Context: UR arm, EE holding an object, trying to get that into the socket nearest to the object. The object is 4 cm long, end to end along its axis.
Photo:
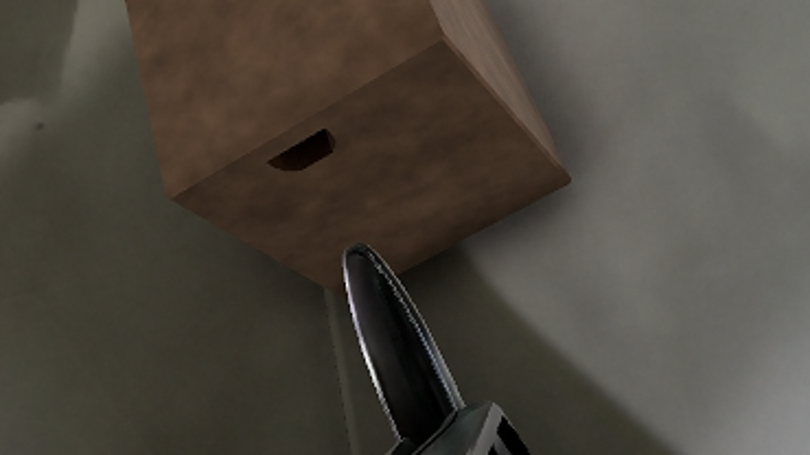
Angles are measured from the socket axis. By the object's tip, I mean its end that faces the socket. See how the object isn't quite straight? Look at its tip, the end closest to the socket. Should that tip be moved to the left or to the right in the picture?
Right
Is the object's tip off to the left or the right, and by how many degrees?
The left, 5°
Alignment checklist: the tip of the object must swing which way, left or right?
right
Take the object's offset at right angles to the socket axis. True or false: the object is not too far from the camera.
True
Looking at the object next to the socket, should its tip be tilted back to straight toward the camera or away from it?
Its tip should be tilted back away from the camera.
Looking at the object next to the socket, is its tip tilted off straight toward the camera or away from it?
Its tip is tilted off toward the camera.
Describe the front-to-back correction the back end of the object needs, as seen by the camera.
Leaning toward the camera
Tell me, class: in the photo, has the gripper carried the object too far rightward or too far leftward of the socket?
It has carried it too far rightward.
